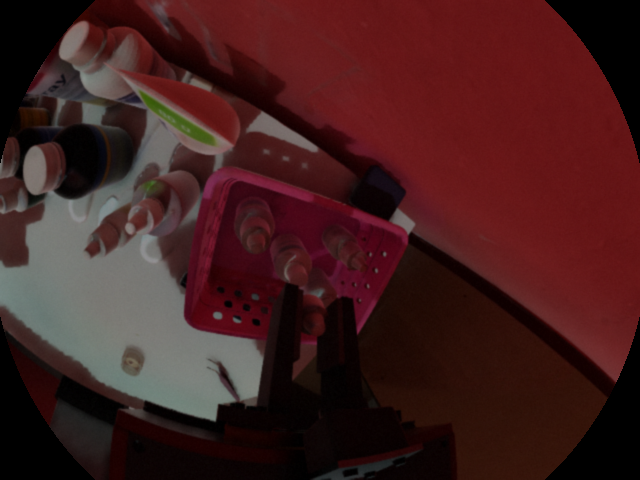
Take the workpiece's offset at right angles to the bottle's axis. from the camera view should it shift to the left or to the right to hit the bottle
to the right

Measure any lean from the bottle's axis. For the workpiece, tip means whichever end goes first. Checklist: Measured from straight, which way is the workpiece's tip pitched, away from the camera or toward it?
The tip is pitched 16° away from the camera.

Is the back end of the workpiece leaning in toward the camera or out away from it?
toward

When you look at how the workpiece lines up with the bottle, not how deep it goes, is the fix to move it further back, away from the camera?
Yes

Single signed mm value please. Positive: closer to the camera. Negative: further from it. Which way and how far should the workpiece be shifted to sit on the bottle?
-3
